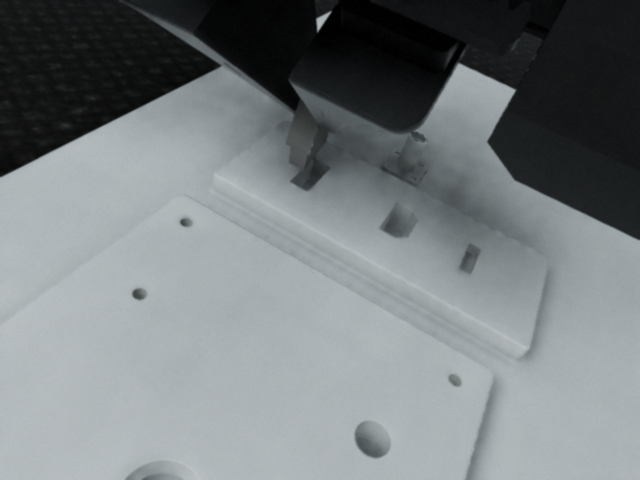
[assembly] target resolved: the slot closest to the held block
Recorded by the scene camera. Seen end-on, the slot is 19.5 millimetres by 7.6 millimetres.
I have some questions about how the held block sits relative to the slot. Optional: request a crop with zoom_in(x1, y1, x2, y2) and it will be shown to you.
zoom_in(230, 100, 350, 220)
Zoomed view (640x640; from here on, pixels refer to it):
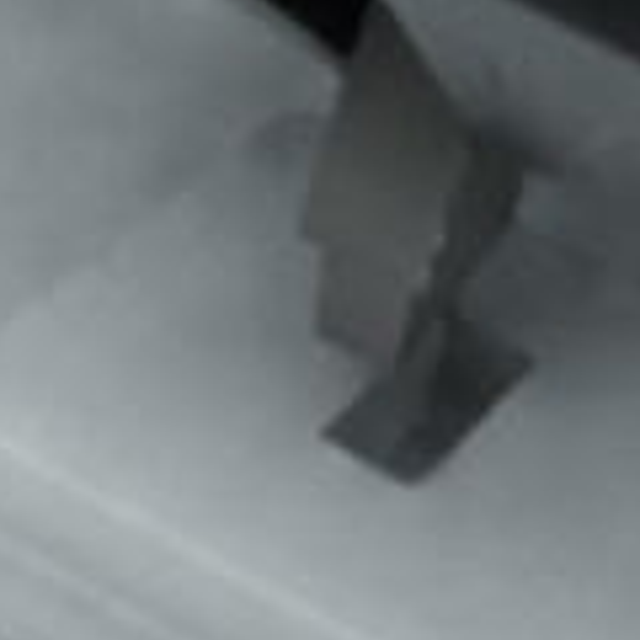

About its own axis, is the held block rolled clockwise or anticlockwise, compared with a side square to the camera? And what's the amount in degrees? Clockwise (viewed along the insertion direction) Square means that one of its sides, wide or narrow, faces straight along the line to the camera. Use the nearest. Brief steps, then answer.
Across its bottom, its midline runs from [375, 254] to [457, 294]
Square to the camera, that would run from [370, 265] to [462, 283]
So it's rolled about 20° clockwise
Answer: clockwise, 20°

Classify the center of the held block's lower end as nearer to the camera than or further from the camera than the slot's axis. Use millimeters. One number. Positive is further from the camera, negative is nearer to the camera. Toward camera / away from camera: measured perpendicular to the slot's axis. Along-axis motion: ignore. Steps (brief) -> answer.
Bottom at [416, 274], slot at [433, 395]
Gap along the axis ≈ 5.6 mm
Pushed straight in, it lands at [397, 338]
Its miss has a component of 43.8 px further from the camera
Scale that way ≈ 8.35 px/mm
Offset = 43.8 / 8.35 = 5.2 mm
Answer: 5.2

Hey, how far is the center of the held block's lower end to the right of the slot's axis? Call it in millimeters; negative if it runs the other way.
-3.5

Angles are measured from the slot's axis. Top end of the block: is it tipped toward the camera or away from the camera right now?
toward

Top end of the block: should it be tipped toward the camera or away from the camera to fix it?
away

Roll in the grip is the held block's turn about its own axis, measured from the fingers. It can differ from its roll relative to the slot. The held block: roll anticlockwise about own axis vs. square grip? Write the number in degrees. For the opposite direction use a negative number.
2
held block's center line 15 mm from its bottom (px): [447, 109]
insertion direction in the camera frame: [-0.25, 0.69, 0.67]
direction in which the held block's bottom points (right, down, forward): [-0.15, 0.57, 0.80]
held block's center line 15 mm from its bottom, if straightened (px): [470, 88]
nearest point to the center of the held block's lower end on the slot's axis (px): [453, 331]
